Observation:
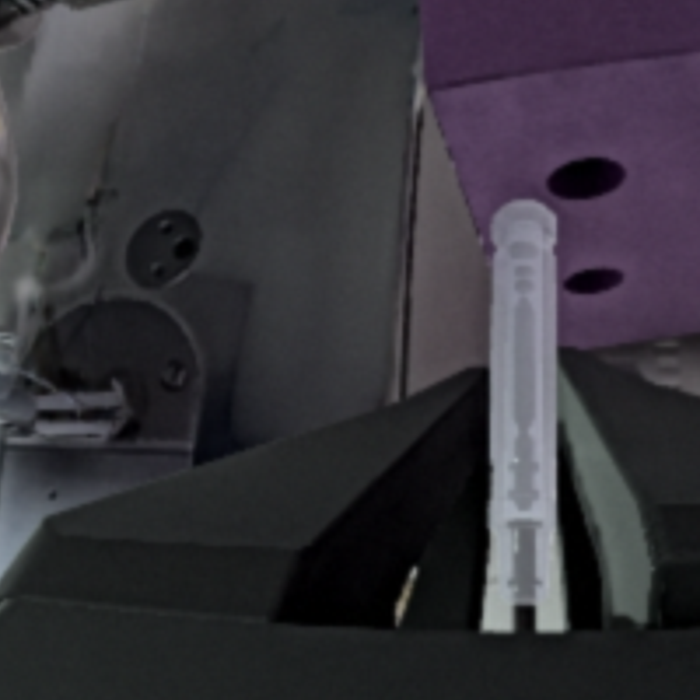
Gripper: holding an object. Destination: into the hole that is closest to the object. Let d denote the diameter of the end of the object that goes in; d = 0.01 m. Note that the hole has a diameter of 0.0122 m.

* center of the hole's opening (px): (586, 179)
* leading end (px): (524, 211)
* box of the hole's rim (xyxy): [546, 157, 625, 199]
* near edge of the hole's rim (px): (584, 158)
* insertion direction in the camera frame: [-0.13, -0.95, 0.28]
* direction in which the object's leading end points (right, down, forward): [-0.01, -0.95, 0.30]
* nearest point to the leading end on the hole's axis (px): (587, 188)
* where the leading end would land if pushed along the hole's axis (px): (523, 202)
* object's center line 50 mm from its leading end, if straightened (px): (568, 532)
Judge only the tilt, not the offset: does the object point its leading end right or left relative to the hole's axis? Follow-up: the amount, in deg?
right, 7°
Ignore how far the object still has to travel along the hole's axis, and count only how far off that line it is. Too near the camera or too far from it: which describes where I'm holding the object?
Too far from it.
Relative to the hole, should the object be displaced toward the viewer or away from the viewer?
Toward the viewer
